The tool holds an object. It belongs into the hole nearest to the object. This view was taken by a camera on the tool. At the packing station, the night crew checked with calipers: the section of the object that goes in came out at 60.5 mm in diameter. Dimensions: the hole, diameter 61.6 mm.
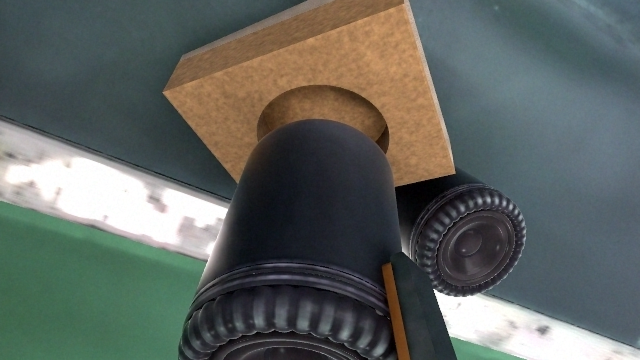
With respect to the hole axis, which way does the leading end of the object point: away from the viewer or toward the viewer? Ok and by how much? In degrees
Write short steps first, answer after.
Leading end at (319, 179)
50 mm back along its center line: (307, 272)
If it were straight, that would be at (307, 288)
The difference has a component of 13.9 px toward the viewer
At about 1.52 px/mm, that's 13.9 / 1.52 = 9.1 mm
Its back end leans asin(9.1 / 50) = 10° that way, so its leading end points away from the viewer
So: away, 10°

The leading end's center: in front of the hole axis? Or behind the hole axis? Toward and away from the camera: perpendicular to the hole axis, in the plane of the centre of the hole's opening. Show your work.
Leading end at (319, 179), hole at (322, 140)
Gap along the axis ≈ 28.7 mm
Pushed straight in, it lands at (324, 133)
Its miss has a component of 7.3 px toward the viewer
Scale that way ≈ 1.62 px/mm
Offset = 7.3 / 1.62 = 4.5 mm
So: in front
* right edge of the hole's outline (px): (388, 147)
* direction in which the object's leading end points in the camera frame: [0.08, -0.60, 0.80]
